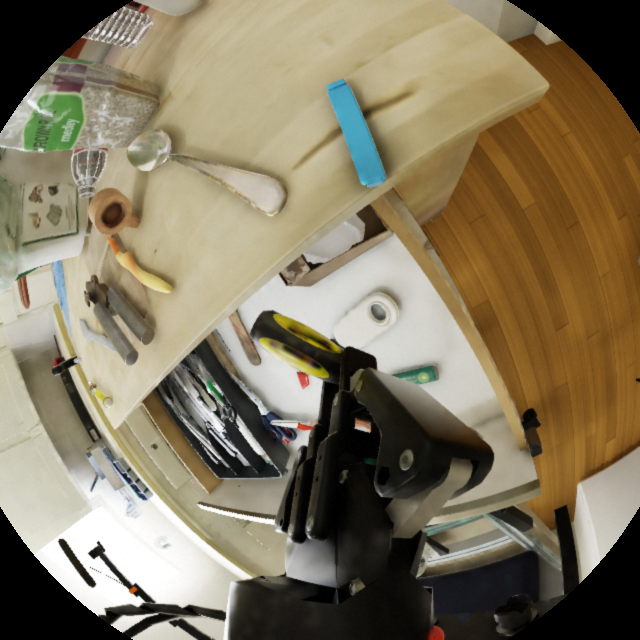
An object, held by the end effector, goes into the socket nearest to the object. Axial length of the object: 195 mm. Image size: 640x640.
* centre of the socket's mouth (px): (113, 215)
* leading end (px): (255, 322)
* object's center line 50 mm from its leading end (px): (326, 361)
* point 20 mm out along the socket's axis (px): (120, 223)
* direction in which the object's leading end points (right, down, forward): [-0.88, -0.48, -0.02]
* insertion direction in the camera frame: [-0.79, -0.59, 0.17]
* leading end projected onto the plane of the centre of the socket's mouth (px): (132, 212)
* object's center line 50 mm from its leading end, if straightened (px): (319, 372)

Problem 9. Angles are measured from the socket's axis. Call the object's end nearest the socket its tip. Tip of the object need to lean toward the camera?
No

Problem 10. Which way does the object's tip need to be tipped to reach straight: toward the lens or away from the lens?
Away from the lens, by 9°.

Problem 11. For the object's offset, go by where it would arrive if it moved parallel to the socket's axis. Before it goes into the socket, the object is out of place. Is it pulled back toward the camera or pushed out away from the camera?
Pushed out

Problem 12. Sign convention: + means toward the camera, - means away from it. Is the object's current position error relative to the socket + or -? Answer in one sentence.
The error is -.

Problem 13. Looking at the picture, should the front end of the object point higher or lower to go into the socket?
higher
